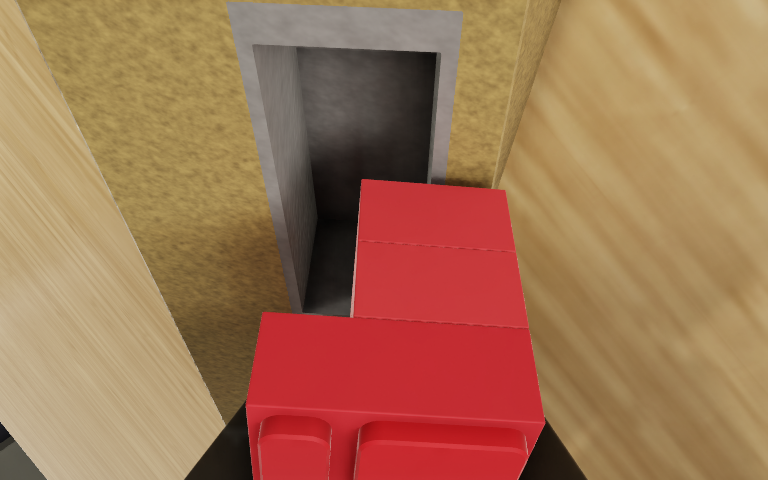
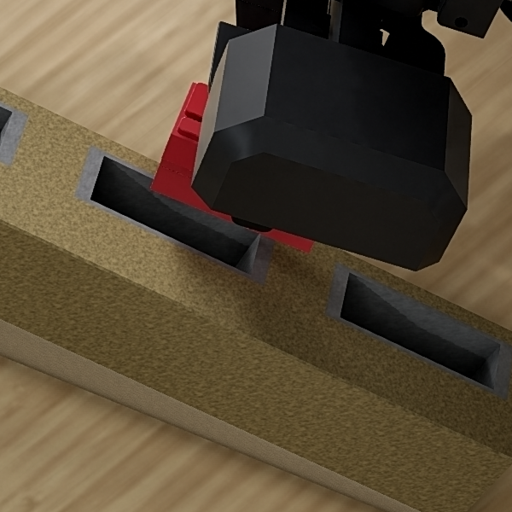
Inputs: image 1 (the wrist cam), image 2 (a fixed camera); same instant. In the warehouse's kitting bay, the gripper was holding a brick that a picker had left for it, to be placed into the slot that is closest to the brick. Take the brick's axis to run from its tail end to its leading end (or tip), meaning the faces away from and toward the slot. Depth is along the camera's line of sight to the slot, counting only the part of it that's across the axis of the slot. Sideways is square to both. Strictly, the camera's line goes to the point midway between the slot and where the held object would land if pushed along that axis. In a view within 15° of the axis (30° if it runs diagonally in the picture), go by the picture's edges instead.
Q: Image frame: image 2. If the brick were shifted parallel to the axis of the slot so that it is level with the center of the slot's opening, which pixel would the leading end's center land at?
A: (225, 217)

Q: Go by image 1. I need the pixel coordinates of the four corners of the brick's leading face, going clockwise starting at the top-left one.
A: (361, 178), (505, 189), (442, 418), (342, 412)

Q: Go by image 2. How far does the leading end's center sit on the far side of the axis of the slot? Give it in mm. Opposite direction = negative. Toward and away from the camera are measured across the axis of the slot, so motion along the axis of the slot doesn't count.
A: +10.6

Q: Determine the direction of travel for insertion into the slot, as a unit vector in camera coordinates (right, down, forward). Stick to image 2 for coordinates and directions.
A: [-0.42, 0.57, 0.70]

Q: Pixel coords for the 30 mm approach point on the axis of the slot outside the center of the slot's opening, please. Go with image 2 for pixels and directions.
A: (222, 149)

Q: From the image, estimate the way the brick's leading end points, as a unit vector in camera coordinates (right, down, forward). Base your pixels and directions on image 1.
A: [0.01, -0.70, 0.71]

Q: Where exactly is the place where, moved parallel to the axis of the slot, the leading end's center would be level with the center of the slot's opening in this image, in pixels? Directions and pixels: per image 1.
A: (411, 279)

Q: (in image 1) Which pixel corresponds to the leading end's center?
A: (409, 321)

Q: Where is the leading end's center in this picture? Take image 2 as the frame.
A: (236, 203)

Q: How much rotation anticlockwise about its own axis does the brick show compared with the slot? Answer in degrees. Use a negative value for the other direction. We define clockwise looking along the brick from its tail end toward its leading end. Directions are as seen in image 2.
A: -5

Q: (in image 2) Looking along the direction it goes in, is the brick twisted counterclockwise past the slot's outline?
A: No.

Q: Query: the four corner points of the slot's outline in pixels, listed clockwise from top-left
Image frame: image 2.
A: (104, 155), (261, 230), (250, 275), (90, 199)

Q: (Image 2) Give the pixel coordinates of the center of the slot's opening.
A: (177, 215)

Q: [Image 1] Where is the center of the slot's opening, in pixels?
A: (355, 214)

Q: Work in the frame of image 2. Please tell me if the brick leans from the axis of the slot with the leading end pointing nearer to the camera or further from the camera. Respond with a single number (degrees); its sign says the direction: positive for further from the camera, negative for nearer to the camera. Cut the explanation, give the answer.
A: -1

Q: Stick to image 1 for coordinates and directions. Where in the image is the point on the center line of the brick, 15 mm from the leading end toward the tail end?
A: (410, 421)

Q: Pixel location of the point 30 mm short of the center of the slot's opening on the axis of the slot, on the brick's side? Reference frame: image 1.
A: (326, 454)

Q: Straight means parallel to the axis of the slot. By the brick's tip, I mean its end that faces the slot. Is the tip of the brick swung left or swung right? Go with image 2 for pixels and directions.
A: It's swung right.

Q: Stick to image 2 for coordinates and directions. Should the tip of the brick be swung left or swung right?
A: It should be swung left.

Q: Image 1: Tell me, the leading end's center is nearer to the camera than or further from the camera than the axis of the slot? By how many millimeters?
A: 13.5 mm further

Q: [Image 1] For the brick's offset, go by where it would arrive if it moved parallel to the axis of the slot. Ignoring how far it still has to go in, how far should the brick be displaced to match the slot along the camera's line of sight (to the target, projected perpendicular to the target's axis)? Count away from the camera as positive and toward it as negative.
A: -13.5 mm
